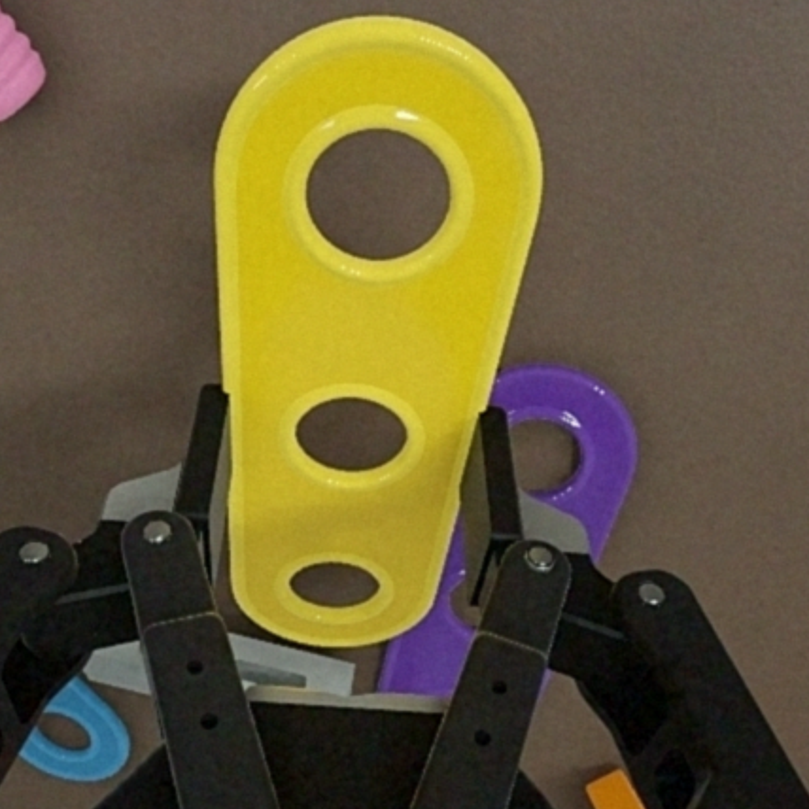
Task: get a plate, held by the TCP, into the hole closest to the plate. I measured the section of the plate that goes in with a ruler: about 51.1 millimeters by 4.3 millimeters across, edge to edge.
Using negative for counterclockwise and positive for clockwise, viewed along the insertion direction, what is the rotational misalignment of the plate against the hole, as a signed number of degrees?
-12°
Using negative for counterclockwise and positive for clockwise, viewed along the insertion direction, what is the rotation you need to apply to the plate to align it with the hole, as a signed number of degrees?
+12°
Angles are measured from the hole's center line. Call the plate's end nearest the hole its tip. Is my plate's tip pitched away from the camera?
No.
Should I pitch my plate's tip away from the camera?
Yes.
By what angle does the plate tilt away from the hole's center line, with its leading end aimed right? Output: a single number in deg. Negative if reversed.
-3
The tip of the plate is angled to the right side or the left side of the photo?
It is angled to the left side.
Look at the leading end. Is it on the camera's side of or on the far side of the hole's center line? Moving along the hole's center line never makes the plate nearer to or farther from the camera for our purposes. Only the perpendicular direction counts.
Camera's side
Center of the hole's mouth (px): (222, 665)
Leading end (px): (328, 641)
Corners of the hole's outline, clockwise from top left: (142, 635), (308, 676), (303, 695), (135, 653)
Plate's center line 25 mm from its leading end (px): (334, 588)
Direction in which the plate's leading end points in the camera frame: [-0.10, 0.60, 0.79]
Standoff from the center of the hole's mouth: 28 mm
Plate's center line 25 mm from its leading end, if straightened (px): (330, 606)
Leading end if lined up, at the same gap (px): (214, 631)
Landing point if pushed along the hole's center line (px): (325, 674)
